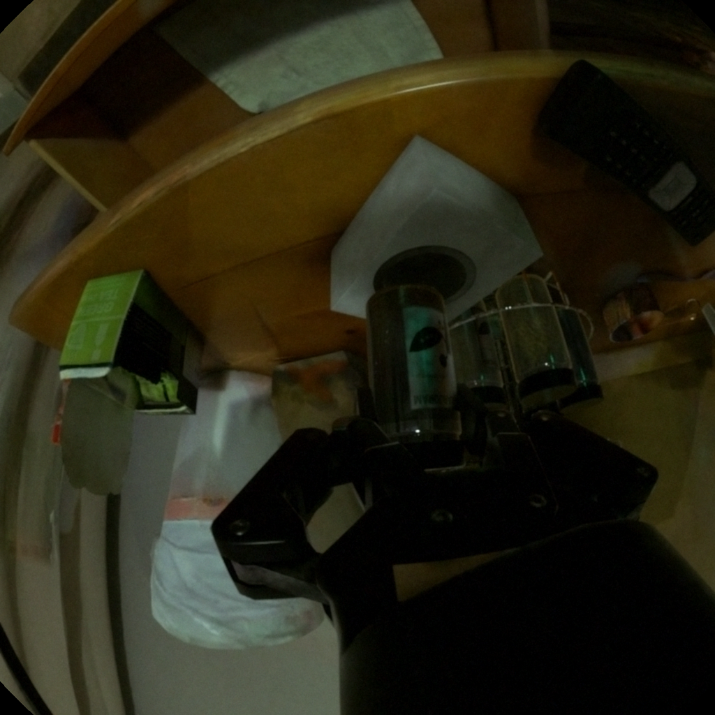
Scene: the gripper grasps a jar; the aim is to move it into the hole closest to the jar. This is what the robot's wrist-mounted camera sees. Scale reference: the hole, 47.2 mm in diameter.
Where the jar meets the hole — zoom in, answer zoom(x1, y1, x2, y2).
zoom(230, 220, 560, 550)
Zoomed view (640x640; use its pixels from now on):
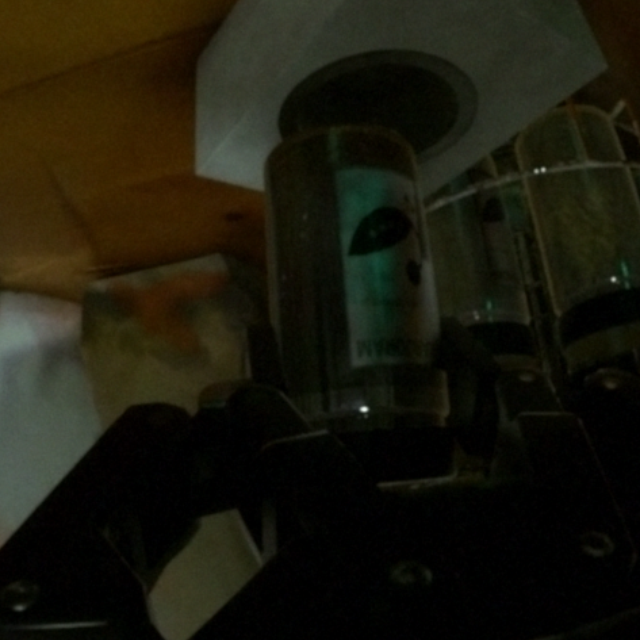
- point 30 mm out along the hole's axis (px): (394, 209)
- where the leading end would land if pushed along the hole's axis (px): (335, 137)
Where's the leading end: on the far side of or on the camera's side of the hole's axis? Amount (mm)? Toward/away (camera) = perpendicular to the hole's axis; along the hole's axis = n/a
far side, 5.7 mm
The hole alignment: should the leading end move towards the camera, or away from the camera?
towards
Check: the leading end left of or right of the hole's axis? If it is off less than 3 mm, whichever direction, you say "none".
left
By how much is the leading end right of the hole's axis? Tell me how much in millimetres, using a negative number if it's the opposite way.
-13.5
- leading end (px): (338, 160)
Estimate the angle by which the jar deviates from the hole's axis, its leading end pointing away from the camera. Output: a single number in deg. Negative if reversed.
-4
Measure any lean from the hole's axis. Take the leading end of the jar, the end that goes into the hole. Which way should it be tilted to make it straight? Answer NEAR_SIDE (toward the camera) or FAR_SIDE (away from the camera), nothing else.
FAR_SIDE
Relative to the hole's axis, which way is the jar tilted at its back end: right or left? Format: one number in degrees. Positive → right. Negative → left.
-1
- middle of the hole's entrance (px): (379, 119)
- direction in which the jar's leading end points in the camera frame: [-0.04, -0.93, 0.35]
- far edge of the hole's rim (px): (383, 163)
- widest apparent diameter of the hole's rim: 163 px
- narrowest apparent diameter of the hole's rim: 98 px
